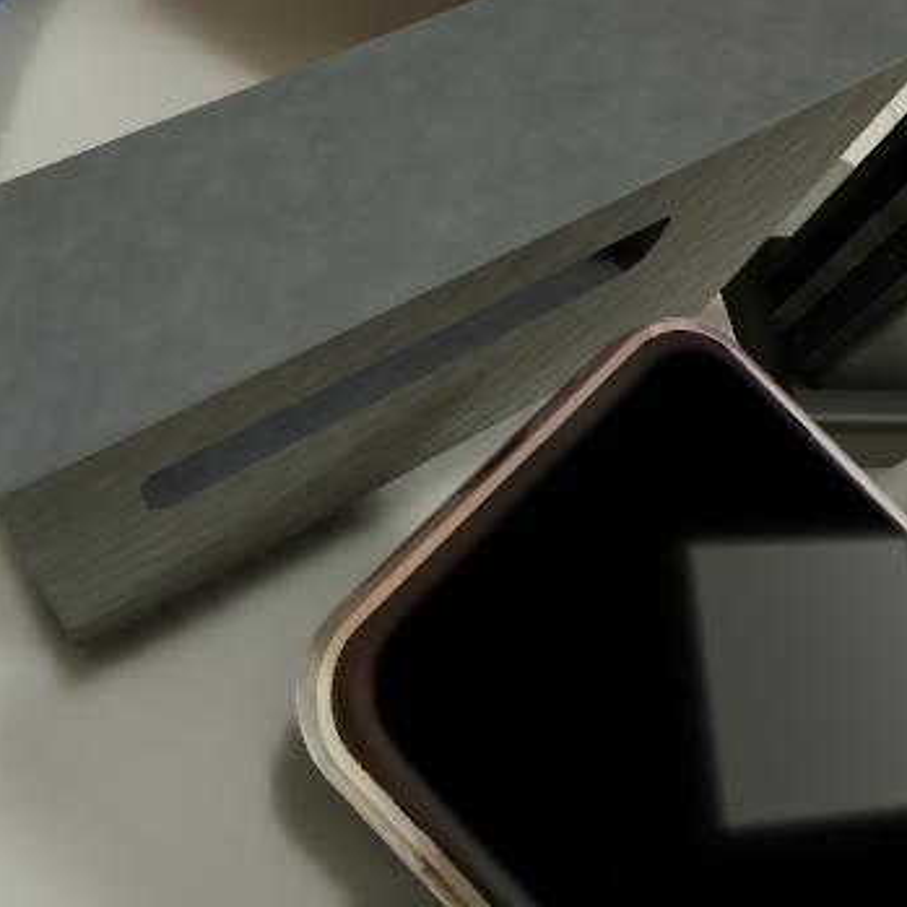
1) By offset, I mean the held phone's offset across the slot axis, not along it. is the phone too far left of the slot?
yes

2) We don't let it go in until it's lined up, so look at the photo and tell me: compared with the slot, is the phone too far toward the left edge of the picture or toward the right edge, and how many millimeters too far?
Toward the left edge, 2 mm

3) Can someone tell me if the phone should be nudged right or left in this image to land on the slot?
It should be nudged right.

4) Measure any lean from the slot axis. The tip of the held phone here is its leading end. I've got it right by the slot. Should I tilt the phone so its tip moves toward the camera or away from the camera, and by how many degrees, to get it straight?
Tip away from the camera, 12°

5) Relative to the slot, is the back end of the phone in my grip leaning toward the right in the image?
Yes

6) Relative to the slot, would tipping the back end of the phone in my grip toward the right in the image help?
No

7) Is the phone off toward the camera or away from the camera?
toward the camera

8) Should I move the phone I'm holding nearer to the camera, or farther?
I should move it farther.

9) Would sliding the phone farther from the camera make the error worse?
No
